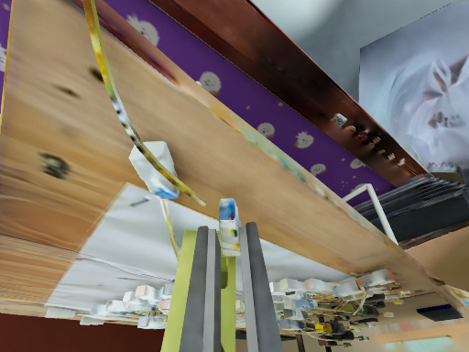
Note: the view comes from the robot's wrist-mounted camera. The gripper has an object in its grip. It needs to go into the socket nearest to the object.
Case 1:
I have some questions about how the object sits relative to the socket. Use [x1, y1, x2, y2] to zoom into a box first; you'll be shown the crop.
[170, 190, 300, 320]
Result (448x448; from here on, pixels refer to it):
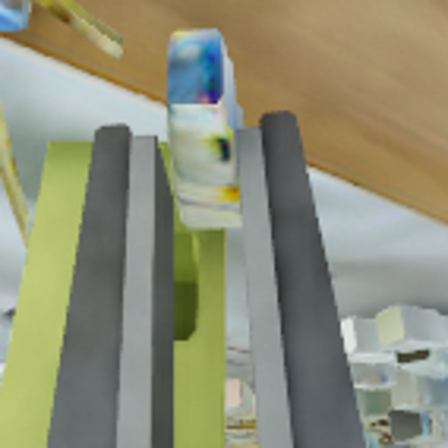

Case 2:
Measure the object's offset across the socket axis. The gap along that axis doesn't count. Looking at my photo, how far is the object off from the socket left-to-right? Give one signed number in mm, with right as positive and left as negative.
+10.3 mm

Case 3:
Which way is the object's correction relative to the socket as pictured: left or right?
Left

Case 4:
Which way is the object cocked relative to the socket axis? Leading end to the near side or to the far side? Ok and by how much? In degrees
0 deg

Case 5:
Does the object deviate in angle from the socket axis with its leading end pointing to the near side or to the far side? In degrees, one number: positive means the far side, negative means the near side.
0

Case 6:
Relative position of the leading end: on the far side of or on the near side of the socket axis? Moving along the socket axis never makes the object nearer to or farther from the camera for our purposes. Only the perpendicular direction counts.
far side

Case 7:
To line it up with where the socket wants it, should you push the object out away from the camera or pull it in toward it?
Pull in
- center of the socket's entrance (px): [154, 283]
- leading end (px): [215, 189]
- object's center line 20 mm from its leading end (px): [203, 115]
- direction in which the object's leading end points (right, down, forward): [0.07, 0.68, 0.73]
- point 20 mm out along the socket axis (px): [143, 230]
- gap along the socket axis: 19.5 mm
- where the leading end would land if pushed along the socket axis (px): [216, 244]
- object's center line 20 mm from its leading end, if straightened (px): [212, 113]
